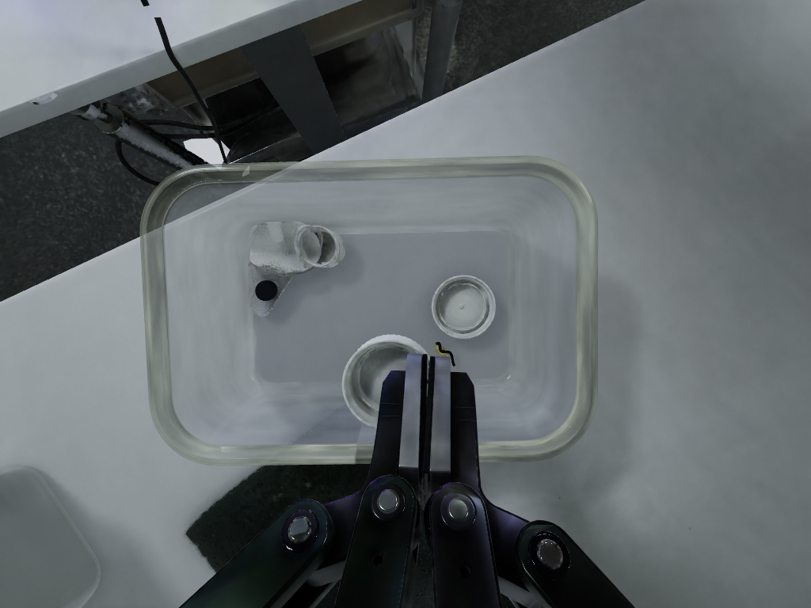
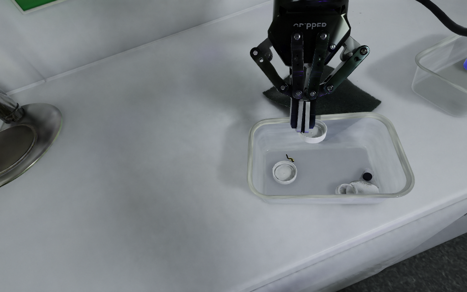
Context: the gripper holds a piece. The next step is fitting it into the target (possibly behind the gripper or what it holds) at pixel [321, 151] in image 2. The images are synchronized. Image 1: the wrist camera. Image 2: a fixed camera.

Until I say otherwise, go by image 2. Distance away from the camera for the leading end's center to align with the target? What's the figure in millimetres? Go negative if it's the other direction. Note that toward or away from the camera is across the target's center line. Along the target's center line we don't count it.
-19.7
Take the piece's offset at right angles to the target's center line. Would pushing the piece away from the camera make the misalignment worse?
Yes
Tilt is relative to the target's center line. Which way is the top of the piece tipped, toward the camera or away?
away
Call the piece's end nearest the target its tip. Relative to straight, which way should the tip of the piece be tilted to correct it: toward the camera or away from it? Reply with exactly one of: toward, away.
away
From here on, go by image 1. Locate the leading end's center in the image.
[391, 376]
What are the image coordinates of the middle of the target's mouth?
[368, 314]
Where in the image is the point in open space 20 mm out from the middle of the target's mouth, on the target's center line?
[361, 319]
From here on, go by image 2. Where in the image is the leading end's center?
[311, 133]
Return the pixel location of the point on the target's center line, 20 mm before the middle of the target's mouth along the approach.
[323, 141]
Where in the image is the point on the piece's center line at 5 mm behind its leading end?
[312, 130]
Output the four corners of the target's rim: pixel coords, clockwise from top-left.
[251, 121], [385, 112], [418, 193], [249, 195]
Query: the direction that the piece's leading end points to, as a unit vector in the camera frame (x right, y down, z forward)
[0.15, 0.65, 0.75]
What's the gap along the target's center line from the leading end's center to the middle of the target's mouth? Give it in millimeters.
6.5 mm
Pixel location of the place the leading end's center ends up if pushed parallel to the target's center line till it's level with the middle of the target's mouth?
[311, 137]
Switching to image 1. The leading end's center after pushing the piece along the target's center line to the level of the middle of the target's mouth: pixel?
[392, 372]
